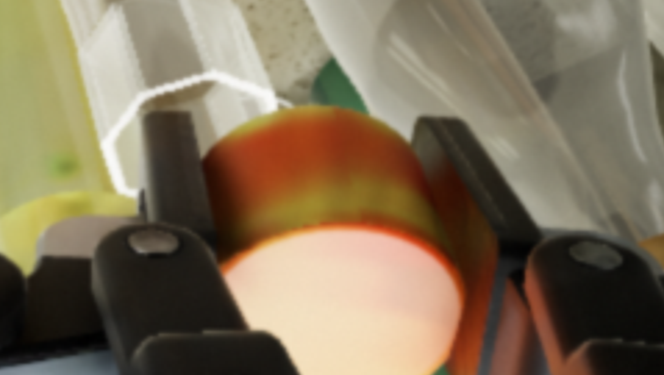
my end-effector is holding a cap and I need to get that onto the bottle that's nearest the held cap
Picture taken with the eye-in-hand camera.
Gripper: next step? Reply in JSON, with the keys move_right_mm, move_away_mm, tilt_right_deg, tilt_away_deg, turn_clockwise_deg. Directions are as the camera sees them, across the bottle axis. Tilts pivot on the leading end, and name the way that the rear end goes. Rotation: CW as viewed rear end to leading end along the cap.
{"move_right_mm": -11.2, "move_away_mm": -4.6, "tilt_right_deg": 8, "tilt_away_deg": 10, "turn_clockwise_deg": 0}
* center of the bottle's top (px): (193, 143)
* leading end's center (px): (304, 197)
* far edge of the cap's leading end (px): (330, 279)
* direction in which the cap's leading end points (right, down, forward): [0.02, -0.58, 0.82]
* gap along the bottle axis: 11.4 mm
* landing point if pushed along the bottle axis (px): (280, 136)
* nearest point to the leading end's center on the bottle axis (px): (214, 204)
